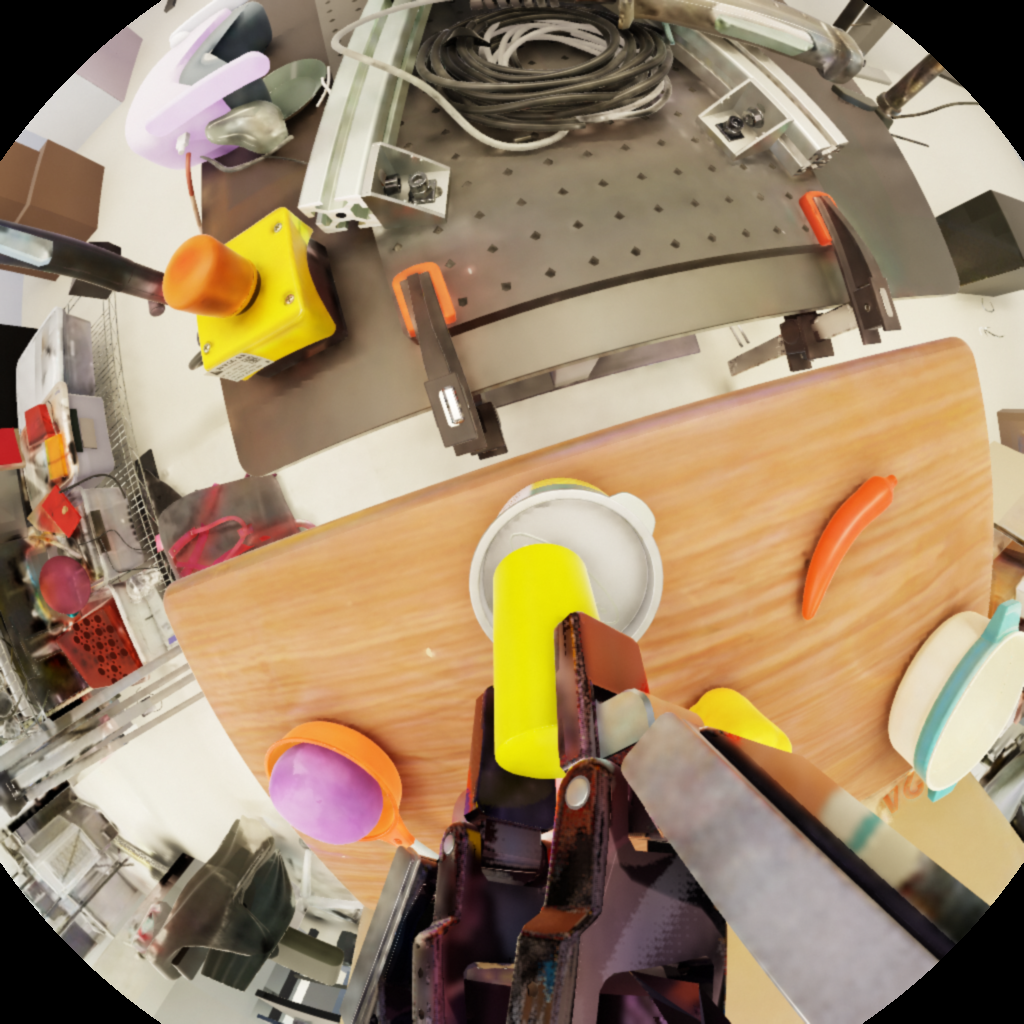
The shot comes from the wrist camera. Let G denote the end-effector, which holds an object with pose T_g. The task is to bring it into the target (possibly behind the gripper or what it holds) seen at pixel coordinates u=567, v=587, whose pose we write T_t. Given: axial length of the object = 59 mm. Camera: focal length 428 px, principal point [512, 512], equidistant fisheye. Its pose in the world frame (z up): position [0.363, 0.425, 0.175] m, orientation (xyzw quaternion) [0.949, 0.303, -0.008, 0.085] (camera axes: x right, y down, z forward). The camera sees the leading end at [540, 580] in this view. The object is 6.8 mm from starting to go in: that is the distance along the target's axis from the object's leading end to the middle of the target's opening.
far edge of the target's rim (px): [572, 664]
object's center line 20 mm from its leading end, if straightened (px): [540, 603]
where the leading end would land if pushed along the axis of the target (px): [540, 573]
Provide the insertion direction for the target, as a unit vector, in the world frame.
[0.00, 0.00, -1.00]
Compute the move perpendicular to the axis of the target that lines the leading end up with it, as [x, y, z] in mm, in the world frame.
[10.1, 1.3, 0.0]
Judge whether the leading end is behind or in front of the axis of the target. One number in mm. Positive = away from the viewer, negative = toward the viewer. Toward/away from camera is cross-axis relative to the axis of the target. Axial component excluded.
-5.7
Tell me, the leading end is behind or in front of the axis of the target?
in front
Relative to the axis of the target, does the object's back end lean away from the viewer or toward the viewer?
away
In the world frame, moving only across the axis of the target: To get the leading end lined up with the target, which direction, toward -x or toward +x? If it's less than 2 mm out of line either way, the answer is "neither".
+x
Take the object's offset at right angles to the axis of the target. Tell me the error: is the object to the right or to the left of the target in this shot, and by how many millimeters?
To the left, 8.5 millimeters
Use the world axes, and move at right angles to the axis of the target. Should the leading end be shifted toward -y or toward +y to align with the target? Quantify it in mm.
+y, 1.3 mm
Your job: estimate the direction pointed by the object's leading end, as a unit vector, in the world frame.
[-0.31, 0.27, -0.91]
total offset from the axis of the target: 10.2 mm
